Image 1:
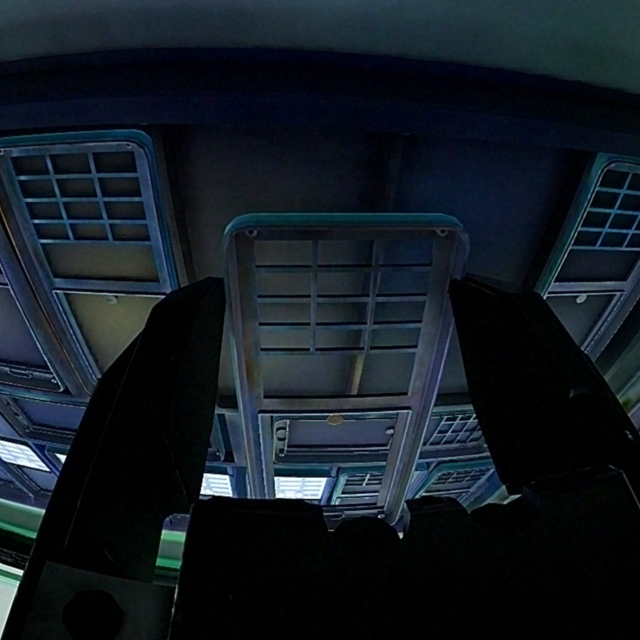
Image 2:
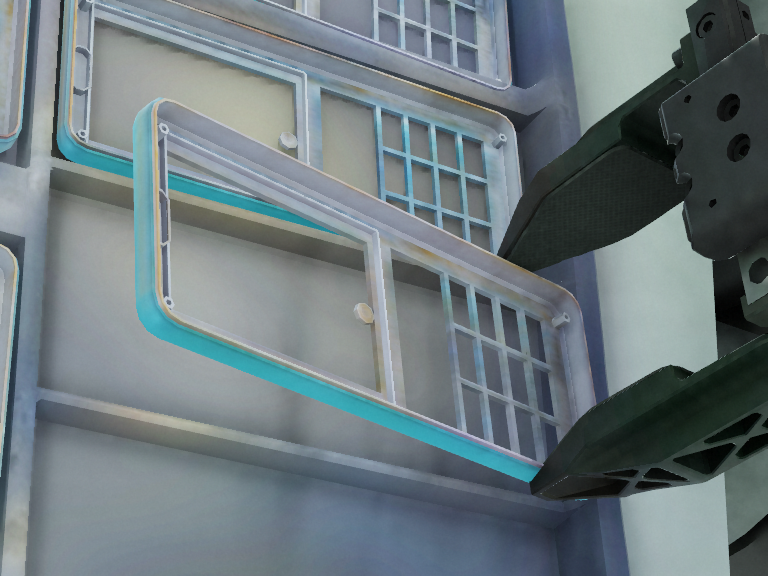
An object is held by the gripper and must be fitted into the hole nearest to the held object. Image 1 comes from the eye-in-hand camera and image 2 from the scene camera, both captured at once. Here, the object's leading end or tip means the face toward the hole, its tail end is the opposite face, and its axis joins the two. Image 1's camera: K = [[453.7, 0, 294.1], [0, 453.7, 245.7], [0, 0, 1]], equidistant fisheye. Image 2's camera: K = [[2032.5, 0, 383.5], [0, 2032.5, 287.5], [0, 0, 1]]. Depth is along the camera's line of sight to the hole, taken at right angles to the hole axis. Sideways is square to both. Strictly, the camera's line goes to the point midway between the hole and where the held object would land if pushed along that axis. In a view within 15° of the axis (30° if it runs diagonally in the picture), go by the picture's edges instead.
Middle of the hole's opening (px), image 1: [279, 309]
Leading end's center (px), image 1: [335, 411]
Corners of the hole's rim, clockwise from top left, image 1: [156, 115], [397, 114], [348, 411], [216, 410]
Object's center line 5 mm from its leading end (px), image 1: [336, 423]
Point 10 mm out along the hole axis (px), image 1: [279, 332]
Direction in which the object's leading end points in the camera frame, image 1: [0.00, -0.45, 0.89]
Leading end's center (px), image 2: [369, 319]
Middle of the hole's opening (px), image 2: [320, 339]
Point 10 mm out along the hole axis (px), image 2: [341, 318]
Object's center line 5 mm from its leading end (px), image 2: [385, 308]
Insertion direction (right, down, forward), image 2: [-0.50, 0.50, 0.70]
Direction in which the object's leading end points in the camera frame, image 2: [-0.68, 0.45, 0.58]
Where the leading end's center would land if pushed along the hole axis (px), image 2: [294, 394]
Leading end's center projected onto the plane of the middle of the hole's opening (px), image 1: [328, 324]

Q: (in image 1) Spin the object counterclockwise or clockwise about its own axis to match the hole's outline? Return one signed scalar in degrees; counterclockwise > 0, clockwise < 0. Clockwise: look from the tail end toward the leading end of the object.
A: -1

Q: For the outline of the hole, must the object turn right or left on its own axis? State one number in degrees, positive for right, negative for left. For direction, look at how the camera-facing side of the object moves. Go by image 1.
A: 1

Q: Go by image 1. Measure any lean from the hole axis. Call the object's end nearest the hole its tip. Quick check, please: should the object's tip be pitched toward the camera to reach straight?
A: Yes

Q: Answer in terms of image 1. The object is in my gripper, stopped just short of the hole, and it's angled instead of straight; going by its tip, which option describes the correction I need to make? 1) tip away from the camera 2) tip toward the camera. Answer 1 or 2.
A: 2

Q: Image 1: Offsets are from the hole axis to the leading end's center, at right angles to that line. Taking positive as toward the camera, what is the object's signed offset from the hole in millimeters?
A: -9 mm

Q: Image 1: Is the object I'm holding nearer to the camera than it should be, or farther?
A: It's farther than it should be.
